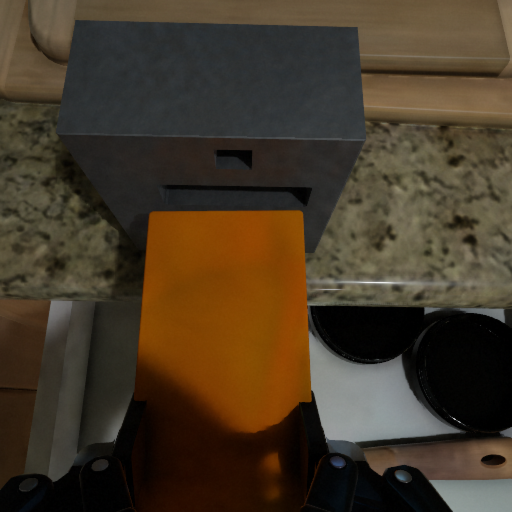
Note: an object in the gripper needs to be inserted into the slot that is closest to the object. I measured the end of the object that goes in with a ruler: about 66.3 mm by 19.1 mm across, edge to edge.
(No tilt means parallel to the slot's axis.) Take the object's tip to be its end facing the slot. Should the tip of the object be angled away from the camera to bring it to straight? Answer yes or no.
yes
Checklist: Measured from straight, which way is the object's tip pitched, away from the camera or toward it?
The tip is pitched 2° toward the camera.
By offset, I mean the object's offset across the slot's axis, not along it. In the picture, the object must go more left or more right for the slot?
More right
